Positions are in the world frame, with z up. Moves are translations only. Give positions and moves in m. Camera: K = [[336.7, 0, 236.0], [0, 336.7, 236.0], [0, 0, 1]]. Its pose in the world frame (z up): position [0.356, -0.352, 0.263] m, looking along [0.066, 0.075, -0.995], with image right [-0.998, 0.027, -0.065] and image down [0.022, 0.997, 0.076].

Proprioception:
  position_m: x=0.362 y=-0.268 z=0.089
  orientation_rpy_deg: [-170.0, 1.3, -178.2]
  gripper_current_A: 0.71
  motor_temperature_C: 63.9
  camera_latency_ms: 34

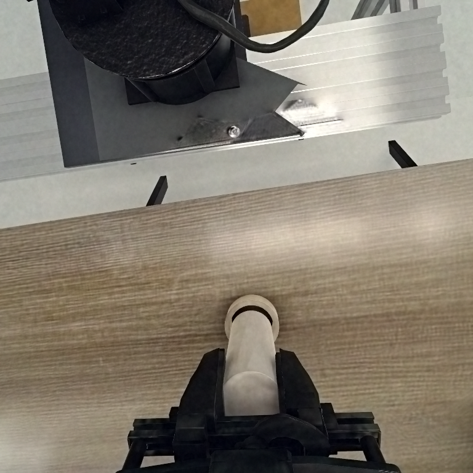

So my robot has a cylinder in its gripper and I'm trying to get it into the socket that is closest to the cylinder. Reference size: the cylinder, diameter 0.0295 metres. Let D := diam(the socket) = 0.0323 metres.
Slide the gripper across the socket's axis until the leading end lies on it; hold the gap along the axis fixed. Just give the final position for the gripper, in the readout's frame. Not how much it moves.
x=0.362 y=-0.268 z=0.089
